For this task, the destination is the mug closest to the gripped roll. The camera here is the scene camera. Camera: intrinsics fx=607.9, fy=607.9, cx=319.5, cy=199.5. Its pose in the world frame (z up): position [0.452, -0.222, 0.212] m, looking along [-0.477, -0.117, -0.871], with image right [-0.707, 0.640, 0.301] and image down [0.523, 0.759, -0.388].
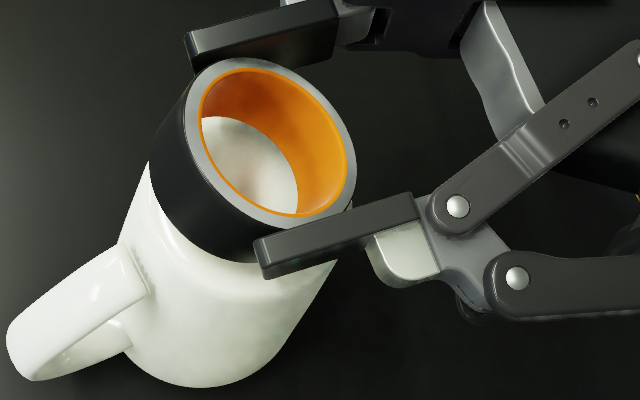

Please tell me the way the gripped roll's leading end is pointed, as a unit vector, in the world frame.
[0.25, -0.10, -0.96]
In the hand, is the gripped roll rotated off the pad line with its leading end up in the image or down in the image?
Down
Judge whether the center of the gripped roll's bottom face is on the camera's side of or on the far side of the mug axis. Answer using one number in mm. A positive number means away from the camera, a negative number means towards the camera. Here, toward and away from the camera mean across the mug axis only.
-3.9
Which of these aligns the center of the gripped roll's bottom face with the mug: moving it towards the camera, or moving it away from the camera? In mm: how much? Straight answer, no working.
Away, 3.9 mm
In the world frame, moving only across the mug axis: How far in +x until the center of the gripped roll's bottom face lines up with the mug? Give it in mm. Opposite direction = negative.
-6.3
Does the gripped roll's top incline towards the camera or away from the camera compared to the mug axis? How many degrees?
Away, 10°
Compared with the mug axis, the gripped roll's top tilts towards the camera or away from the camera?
Away
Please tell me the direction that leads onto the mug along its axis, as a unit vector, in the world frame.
[0.00, 0.00, -1.00]
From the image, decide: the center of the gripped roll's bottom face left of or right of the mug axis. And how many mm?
Left, 6.0 mm
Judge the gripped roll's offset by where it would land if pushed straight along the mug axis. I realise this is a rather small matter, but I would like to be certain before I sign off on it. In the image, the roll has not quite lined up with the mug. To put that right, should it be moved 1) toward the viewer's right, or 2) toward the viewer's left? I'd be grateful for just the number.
1
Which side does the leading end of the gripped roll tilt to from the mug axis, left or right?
Left
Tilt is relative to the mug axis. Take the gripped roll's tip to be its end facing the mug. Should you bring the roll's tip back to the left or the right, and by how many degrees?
The right, 12°
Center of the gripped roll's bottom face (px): [235, 179]
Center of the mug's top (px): [254, 191]
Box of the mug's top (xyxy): [154, 108, 345, 284]
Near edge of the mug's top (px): [214, 277]
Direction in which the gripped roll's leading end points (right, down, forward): [-0.53, 0.42, 0.73]
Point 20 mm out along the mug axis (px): [271, 159]
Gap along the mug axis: 9.2 mm
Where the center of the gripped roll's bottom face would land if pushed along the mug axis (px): [229, 193]
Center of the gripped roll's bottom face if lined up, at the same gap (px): [261, 177]
